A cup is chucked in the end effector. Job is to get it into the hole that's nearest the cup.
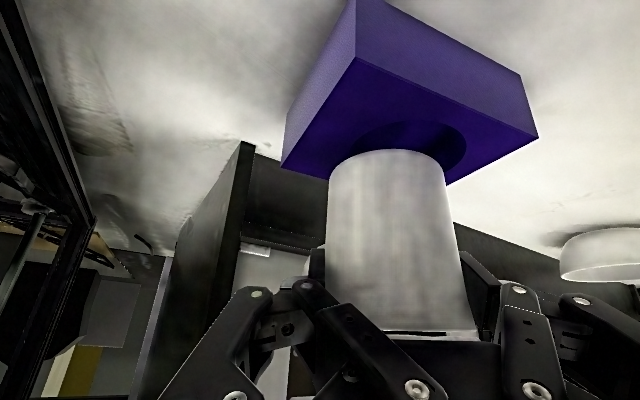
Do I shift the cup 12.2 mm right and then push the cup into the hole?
No. Swing the cup's rear end 2° toward the camera, pivoting on its leading end. Then make that move, and slide it straight in.
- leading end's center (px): (383, 174)
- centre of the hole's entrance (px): (404, 157)
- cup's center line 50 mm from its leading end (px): (389, 261)
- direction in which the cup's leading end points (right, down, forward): [0.03, -0.92, 0.38]

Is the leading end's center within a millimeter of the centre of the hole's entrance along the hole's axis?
no
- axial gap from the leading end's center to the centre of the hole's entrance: 10.8 mm
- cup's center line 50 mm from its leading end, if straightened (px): (387, 260)
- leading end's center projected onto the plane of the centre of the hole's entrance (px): (383, 158)
